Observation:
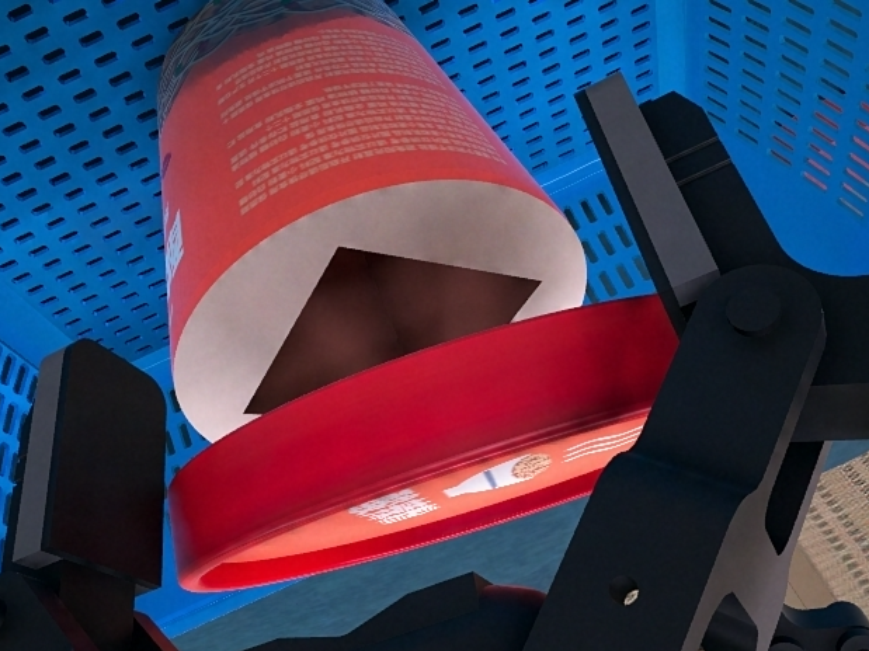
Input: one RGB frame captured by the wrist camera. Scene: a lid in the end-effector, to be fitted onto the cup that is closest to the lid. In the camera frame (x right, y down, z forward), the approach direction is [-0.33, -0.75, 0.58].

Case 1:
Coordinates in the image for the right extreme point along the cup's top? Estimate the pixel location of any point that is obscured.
(587, 266)
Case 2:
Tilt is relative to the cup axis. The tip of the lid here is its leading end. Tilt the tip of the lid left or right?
Left
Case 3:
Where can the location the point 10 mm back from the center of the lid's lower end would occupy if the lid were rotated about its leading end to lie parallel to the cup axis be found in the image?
(491, 463)
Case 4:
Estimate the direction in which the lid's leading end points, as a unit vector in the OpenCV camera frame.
[-0.28, -0.91, 0.30]
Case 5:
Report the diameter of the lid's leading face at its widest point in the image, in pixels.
631
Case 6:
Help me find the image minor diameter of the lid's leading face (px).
126
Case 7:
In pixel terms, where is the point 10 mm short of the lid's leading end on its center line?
(488, 469)
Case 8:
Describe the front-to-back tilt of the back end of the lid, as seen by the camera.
Leaning away from the camera
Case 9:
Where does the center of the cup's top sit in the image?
(392, 347)
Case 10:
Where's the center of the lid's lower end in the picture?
(473, 421)
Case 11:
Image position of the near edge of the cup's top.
(327, 204)
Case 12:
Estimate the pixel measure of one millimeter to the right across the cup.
3.9
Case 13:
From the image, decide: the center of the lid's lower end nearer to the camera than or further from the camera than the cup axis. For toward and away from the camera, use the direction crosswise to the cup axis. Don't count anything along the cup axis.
Nearer
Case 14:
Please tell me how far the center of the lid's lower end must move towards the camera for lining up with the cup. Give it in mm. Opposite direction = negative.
-30.5
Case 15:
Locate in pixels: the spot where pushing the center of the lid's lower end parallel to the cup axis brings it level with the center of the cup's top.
(401, 259)
